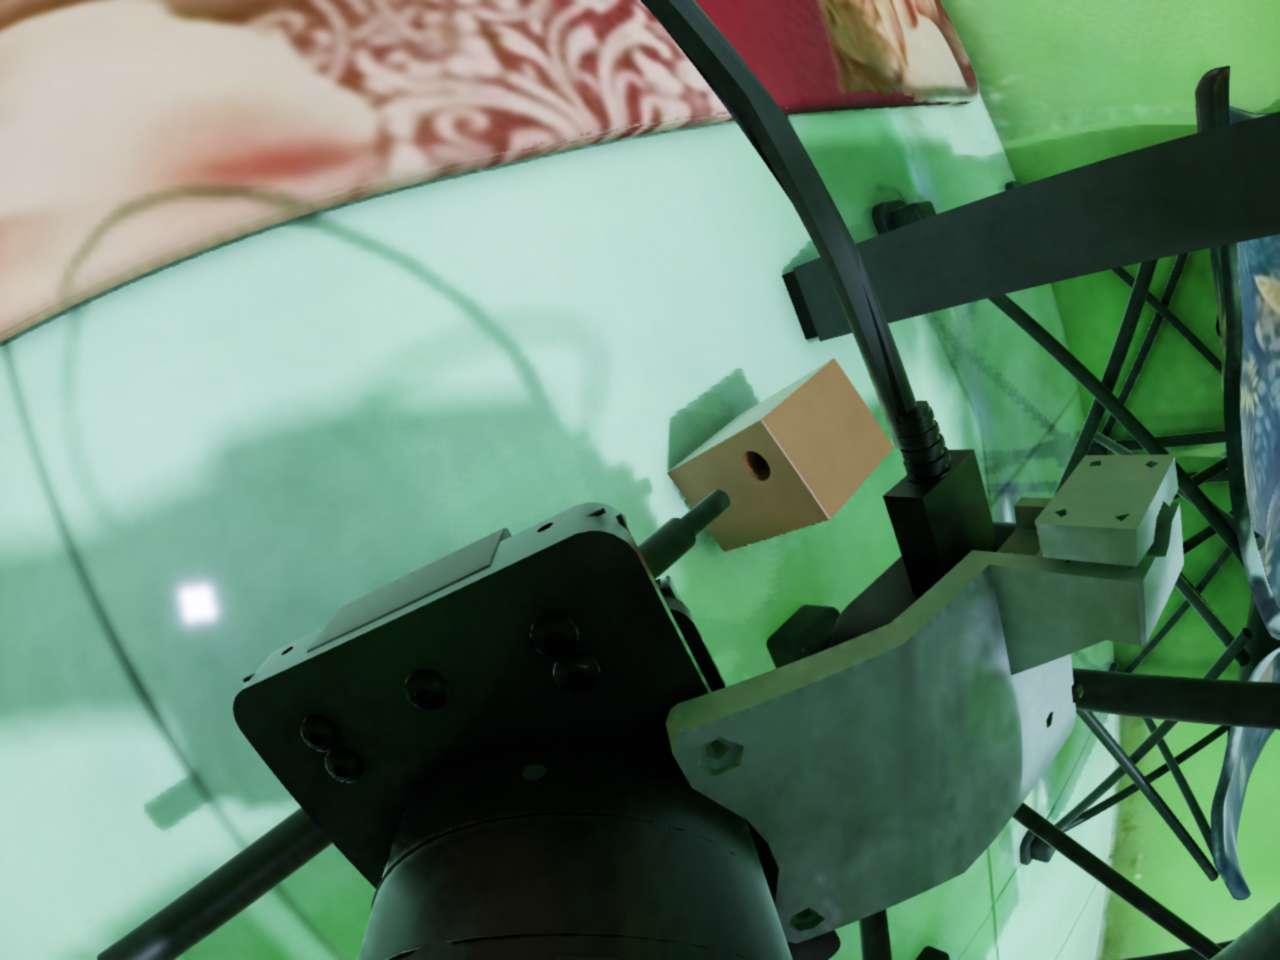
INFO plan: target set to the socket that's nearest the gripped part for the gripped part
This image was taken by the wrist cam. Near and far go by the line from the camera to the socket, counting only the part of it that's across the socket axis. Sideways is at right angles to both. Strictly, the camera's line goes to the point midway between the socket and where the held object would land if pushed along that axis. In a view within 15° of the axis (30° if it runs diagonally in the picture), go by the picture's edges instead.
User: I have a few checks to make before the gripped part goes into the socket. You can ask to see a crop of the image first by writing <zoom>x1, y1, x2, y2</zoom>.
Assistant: <zoom>630, 400, 800, 570</zoom>
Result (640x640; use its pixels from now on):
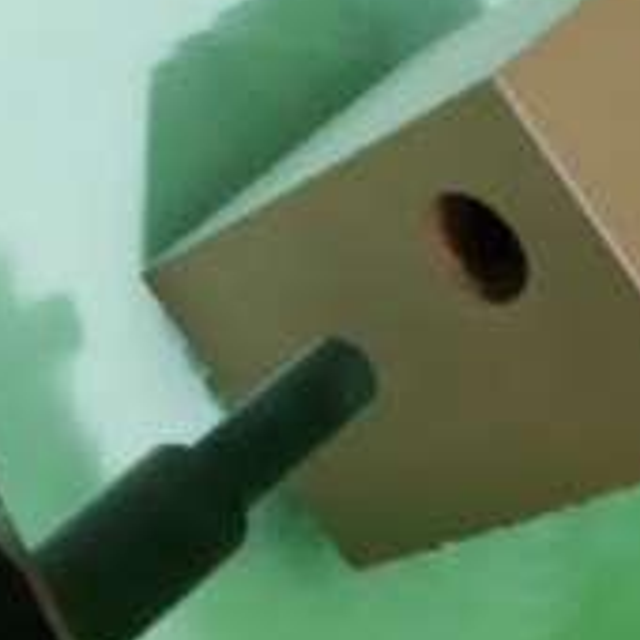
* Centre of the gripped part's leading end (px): [349, 368]
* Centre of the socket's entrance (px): [474, 248]
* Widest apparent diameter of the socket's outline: 130 px
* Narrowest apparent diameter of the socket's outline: 80 px
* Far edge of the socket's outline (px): [445, 275]
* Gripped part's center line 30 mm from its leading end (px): [144, 542]
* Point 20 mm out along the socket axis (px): [349, 360]
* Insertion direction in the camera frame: [0.69, -0.54, 0.49]
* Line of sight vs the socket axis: 52 degrees
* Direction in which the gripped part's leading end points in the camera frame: [0.66, -0.48, 0.58]
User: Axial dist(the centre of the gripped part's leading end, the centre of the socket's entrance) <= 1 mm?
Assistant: No
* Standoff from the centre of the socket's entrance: 22 mm
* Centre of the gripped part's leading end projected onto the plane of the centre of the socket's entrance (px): [487, 244]
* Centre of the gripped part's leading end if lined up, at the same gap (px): [336, 372]
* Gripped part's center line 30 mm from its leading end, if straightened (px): [133, 559]
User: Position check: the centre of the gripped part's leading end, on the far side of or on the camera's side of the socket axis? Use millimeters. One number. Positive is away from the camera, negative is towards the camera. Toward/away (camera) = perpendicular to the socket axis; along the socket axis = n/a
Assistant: -2
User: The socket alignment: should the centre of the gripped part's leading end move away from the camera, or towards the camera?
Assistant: Away
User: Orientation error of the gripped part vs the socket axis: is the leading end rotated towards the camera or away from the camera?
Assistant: Away
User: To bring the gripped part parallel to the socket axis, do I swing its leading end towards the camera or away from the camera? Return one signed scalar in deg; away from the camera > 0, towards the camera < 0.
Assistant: -6
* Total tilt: 6 degrees
